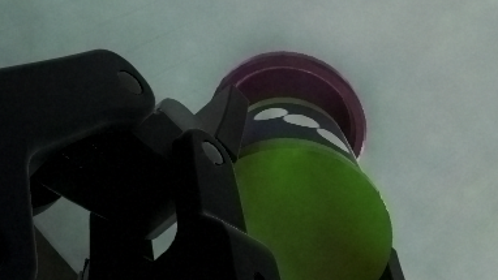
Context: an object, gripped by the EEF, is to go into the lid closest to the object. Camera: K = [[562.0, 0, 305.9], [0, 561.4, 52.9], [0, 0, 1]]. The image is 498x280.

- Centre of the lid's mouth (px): [286, 129]
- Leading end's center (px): [286, 149]
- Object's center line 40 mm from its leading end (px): [284, 221]
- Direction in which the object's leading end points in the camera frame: [-0.02, -0.27, 0.96]
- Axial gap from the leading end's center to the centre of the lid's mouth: 0.5 cm
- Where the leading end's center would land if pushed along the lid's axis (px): [287, 143]
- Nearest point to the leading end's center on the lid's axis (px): [285, 136]
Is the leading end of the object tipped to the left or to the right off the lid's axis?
Left
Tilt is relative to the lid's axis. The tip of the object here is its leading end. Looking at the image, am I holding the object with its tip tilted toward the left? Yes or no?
Yes
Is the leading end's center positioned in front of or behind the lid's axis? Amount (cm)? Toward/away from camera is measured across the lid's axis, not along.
Behind, 0.4 cm
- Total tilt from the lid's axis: 3°
